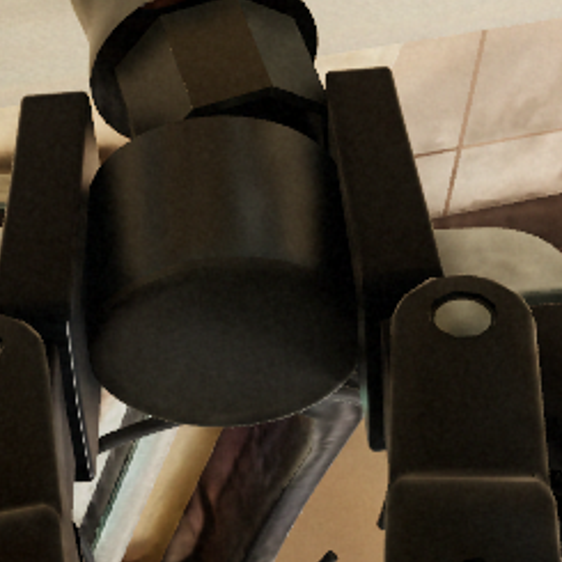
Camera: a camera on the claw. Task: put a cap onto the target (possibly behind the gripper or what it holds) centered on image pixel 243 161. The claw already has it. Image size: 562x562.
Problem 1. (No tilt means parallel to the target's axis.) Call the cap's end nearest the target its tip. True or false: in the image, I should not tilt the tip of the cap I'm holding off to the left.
False

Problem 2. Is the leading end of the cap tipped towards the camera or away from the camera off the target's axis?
away

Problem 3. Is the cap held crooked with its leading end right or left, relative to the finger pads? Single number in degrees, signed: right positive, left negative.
0

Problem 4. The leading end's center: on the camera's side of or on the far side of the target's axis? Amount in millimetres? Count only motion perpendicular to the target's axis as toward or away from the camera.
camera's side, 2.8 mm

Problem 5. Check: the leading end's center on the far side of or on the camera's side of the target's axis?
camera's side
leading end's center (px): (217, 204)
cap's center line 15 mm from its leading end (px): (224, 325)
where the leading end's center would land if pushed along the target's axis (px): (201, 158)
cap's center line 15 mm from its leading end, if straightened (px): (258, 321)
